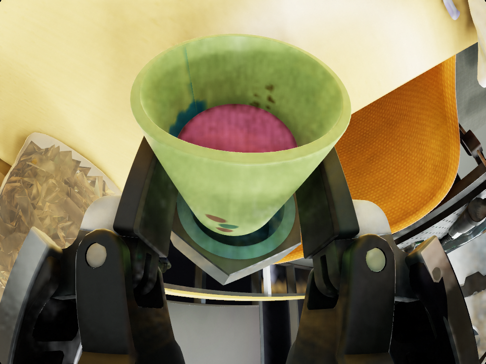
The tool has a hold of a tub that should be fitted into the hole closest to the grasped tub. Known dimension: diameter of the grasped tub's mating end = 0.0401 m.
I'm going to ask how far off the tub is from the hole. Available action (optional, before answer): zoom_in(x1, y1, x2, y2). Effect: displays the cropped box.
zoom_in(120, 30, 400, 310)
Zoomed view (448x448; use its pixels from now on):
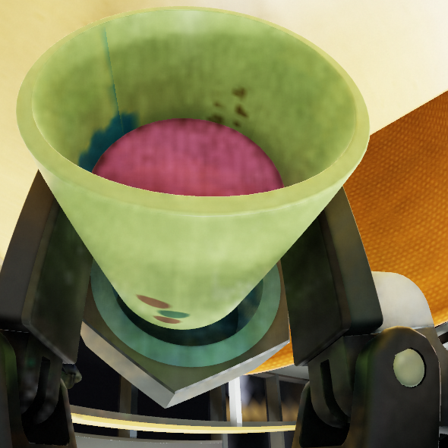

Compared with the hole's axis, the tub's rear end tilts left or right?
left

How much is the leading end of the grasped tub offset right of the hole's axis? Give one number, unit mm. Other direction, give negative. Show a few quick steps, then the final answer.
Leading end at (181, 262), hole at (188, 271)
Gap along the axis ≈ 2.7 mm
Pushed straight in, it lands at (180, 267)
Its miss has a component of 9.0 px left
Scale that way ≈ 3.8 px/mm
Offset = 9.0 / 3.8 = 2.4 mm
Final answer: -2.4

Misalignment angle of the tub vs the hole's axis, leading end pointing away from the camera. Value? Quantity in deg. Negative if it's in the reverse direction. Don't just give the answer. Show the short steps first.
Leading end at (181, 262)
50 mm back along its center line: (194, 100)
If it were straight, that would be at (224, 83)
The difference has a component of 20.4 px closer to the camera
At about 3.23 px/mm, that's 20.4 / 3.23 = 6.3 mm
Its rear end leans asin(6.3 / 50) = 7° that way, so its leading end points farther from the camera
Final answer: 7
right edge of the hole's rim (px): (262, 289)
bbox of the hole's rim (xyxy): [110, 211, 263, 346]
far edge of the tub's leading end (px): (196, 206)
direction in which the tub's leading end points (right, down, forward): [-0.07, 0.48, 0.87]
